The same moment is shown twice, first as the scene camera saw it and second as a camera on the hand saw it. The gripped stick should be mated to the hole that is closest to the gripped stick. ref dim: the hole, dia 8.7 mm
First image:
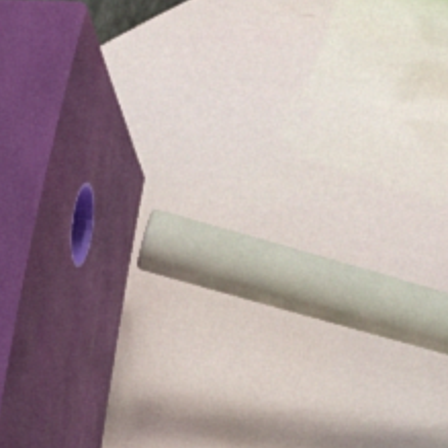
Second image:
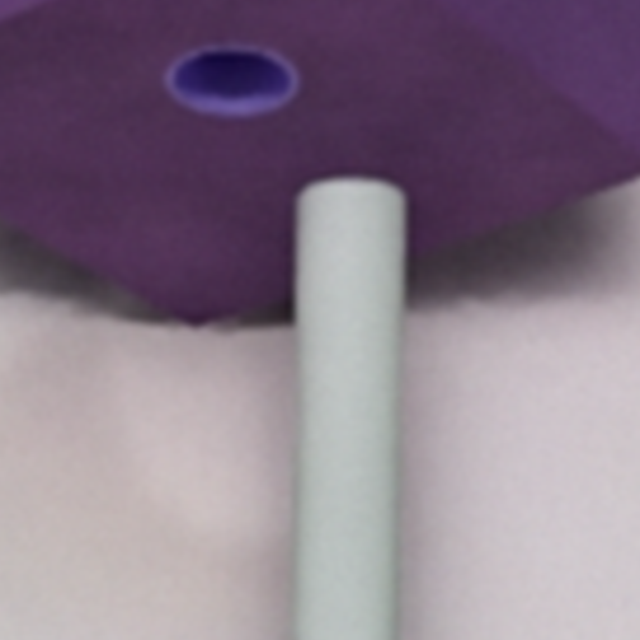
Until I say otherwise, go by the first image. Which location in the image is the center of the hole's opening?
[82, 224]

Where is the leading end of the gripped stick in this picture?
[144, 238]

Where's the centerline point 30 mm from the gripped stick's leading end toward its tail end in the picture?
[368, 301]

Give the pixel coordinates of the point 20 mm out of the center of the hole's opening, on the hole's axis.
[258, 244]

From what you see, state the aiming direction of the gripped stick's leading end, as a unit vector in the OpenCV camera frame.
[-0.96, -0.27, -0.11]

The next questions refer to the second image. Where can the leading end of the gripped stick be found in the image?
[351, 193]

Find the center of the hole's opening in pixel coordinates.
[232, 81]

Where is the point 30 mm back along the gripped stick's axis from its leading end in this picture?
[345, 587]

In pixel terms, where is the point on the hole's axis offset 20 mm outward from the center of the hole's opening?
[223, 327]

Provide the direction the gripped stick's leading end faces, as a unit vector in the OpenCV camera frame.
[0.02, -0.99, 0.10]

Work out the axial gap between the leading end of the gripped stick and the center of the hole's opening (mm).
5.1 mm

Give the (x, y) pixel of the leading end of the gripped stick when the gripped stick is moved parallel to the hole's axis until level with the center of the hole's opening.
[352, 132]

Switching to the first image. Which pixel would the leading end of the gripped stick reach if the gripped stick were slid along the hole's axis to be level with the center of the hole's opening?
[105, 233]

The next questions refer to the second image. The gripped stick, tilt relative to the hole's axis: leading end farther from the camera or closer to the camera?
closer

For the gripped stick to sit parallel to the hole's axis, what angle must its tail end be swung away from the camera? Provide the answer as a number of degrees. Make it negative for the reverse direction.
-11.6

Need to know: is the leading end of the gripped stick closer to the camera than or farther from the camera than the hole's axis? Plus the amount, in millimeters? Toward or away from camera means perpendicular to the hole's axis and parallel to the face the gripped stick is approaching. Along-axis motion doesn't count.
farther, 7.1 mm

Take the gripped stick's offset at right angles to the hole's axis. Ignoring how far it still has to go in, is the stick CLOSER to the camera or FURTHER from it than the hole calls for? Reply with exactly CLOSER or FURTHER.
FURTHER
